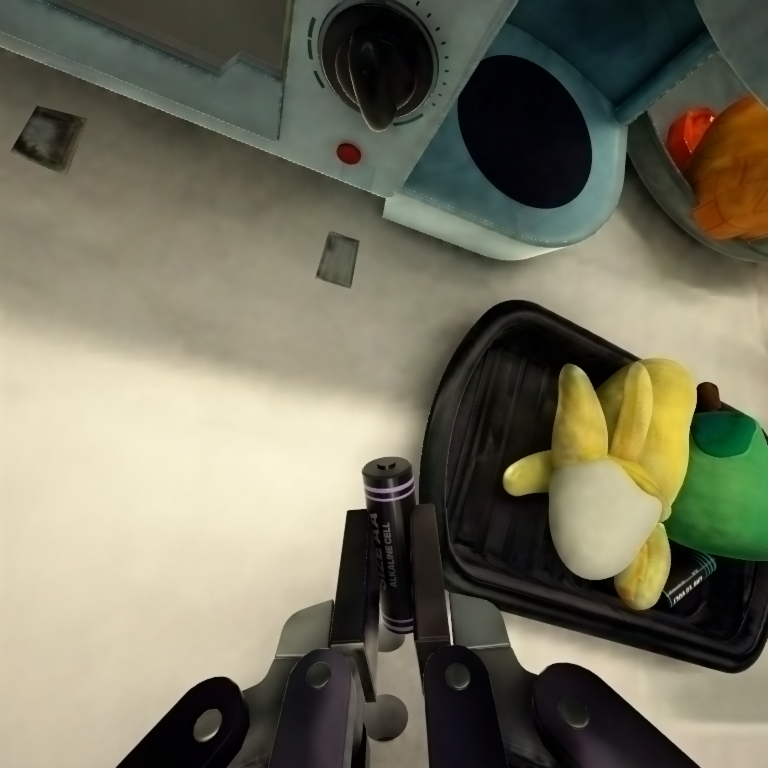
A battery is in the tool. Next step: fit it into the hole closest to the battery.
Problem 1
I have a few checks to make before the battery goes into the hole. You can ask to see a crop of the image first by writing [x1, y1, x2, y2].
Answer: [270, 338, 700, 768]
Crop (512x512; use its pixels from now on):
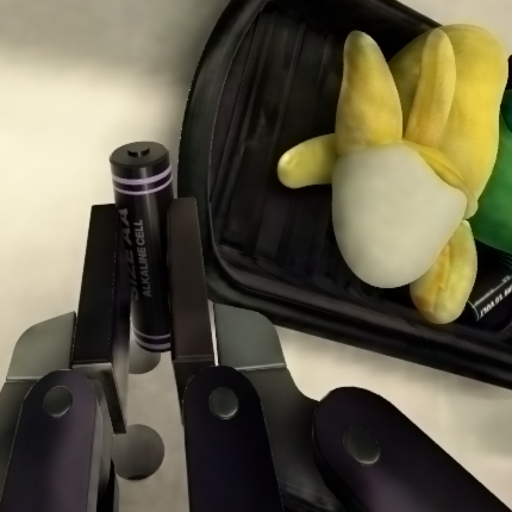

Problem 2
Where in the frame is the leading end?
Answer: (160, 331)

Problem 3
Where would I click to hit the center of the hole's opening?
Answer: (135, 450)

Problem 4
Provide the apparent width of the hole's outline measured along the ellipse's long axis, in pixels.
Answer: 59 px

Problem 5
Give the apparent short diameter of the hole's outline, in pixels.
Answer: 55 px

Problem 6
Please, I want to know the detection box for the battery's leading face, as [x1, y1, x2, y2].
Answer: [132, 310, 188, 355]

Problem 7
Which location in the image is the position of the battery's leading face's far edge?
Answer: (158, 310)

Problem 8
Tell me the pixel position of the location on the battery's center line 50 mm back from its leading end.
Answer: (137, 149)

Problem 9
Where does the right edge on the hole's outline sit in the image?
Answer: (164, 448)

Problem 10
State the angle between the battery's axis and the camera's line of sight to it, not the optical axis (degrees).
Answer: 47.2 degrees

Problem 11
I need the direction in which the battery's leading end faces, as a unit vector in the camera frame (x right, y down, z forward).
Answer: [0.12, 0.97, 0.21]

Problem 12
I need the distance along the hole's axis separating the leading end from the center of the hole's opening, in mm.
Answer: 33 mm

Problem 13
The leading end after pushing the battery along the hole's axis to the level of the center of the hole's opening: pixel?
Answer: (167, 446)

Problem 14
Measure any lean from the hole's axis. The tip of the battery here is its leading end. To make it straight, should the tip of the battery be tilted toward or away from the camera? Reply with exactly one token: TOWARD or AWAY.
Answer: TOWARD

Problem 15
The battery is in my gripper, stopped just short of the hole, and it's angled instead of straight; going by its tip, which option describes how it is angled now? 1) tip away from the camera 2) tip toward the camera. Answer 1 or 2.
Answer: 1

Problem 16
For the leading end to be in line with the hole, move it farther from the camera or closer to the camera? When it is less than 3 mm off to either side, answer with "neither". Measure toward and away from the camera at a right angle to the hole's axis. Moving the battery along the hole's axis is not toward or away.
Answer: neither

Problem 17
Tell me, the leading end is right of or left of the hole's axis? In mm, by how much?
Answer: Right, 8 mm

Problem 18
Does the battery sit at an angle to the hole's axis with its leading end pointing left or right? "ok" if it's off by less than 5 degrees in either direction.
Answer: ok

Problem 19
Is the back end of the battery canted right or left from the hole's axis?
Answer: Left
